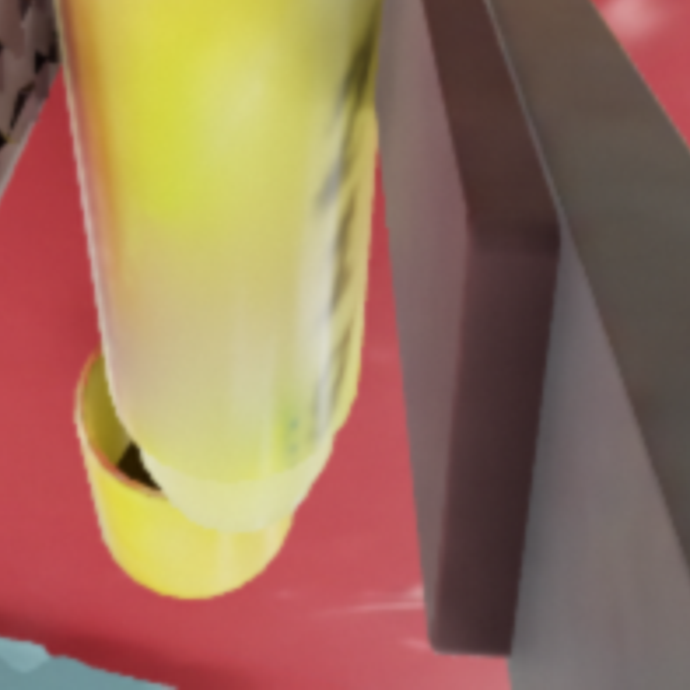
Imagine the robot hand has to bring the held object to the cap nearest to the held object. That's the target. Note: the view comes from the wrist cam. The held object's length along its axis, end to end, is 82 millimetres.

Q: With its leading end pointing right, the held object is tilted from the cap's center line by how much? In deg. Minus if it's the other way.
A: -1

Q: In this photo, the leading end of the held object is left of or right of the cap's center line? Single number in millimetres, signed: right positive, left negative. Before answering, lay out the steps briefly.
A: Leading end at [236, 451], cap at [186, 396]
Gap along the axis ≈ 1.3 mm
Pushed straight in, it lands at [237, 457]
Its miss has a component of 45.9 px right
Scale that way ≈ 9.36 px/mm
Offset = 45.9 / 9.36 = 4.9 mm
Answer: 4.9

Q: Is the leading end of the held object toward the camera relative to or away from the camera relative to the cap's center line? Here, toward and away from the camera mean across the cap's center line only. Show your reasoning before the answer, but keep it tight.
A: Leading end at [236, 451], cap at [186, 396]
Gap along the axis ≈ 1.3 mm
Pushed straight in, it lands at [237, 457]
Its miss has a component of 66.5 px toward the camera
Scale that way ≈ 8.94 px/mm
Offset = 66.5 / 8.94 = 7.4 mm
Answer: Toward

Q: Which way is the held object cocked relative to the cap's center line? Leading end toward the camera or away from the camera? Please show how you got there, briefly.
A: If it were straight, the held object would be seen about 25° from end-on
It's seen about 29° from end-on
Its tail end leans 29 - 25 = 4° away from the camera, so its leading end points toward the camera
Answer: Toward

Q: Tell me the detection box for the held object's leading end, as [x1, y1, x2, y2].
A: [154, 377, 319, 533]

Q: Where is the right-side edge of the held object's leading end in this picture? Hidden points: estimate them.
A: [318, 442]

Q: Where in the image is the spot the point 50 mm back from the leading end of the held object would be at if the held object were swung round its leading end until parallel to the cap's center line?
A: [221, 155]

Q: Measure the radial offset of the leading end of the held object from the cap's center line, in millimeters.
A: 8.9 mm
